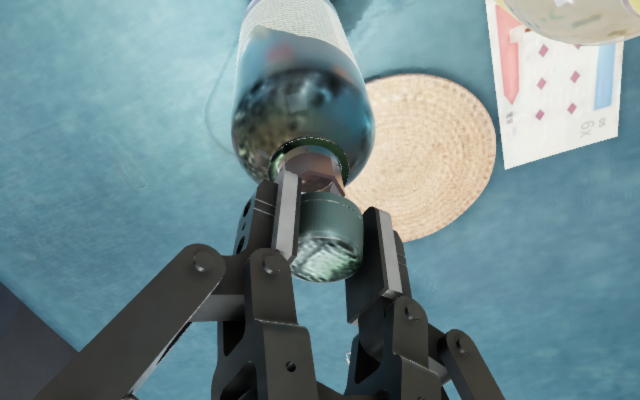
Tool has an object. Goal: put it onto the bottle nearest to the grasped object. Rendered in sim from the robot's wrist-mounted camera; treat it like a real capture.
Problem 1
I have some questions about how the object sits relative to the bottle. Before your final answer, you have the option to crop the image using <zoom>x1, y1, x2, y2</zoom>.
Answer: <zoom>240, 150, 400, 310</zoom>
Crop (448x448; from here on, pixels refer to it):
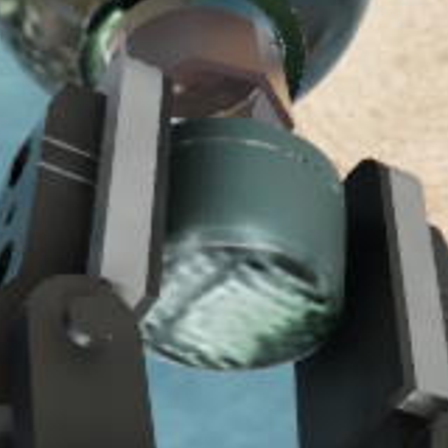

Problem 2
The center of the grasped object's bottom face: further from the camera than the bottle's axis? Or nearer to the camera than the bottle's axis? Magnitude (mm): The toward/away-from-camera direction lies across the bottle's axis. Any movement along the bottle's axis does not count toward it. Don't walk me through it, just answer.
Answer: Further, 4 mm

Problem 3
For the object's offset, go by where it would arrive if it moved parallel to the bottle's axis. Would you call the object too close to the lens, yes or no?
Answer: No

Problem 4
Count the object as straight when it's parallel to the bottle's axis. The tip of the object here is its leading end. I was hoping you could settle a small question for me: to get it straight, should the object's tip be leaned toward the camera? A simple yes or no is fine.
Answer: No

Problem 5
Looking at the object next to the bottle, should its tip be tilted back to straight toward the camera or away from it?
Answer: Its tip should be tilted back away from the camera.

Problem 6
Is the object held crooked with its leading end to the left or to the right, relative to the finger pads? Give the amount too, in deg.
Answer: Right, 1°
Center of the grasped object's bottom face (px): (229, 192)
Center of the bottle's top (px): (202, 136)
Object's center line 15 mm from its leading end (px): (221, 289)
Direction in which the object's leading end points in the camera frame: [0.06, -0.75, 0.66]
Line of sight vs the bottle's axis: 36°
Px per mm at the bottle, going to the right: 7.7
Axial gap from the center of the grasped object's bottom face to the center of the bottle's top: 8 mm
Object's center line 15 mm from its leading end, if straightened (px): (240, 270)
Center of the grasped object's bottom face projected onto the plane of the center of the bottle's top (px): (224, 156)
